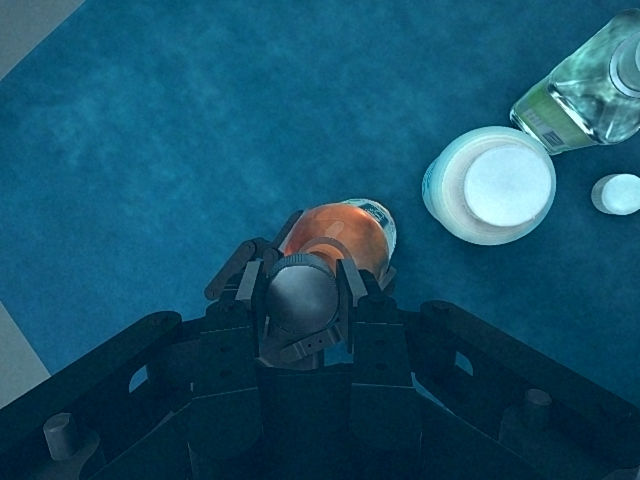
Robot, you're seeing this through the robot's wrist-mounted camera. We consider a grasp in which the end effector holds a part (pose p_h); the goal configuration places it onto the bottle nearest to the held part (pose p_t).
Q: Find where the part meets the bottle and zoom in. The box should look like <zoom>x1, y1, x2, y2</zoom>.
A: <zoom>230, 230, 350, 350</zoom>
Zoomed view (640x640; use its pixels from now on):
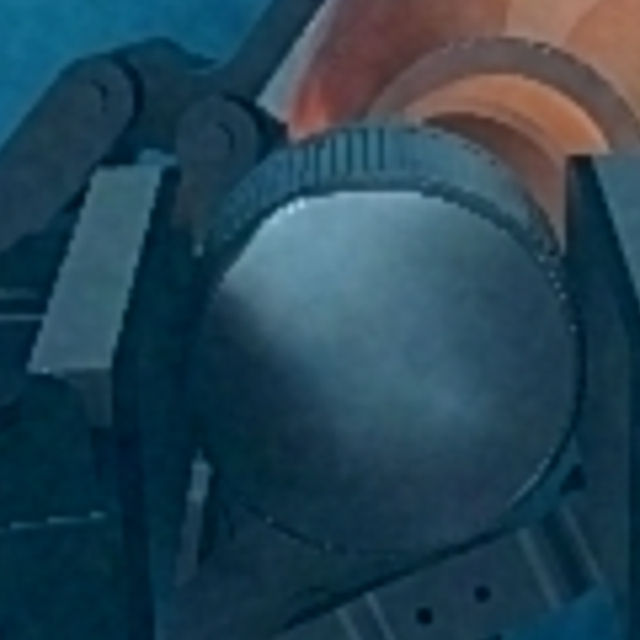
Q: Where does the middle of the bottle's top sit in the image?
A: (461,229)
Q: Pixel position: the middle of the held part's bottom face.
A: (382,302)
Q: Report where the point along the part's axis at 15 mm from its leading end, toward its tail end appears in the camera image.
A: (384,363)
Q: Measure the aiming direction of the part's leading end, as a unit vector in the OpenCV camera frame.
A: [-0.06, -0.19, 0.98]
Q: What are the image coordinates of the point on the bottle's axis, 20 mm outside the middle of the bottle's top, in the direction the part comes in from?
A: (409,277)
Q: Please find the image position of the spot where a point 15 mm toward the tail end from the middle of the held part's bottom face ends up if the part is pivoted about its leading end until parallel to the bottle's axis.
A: (328,350)
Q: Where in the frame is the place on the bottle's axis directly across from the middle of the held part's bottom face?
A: (380,303)
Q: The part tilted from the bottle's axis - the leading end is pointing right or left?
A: left
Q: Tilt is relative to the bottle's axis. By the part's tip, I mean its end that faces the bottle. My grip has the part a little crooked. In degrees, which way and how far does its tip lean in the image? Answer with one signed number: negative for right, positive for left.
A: 16°
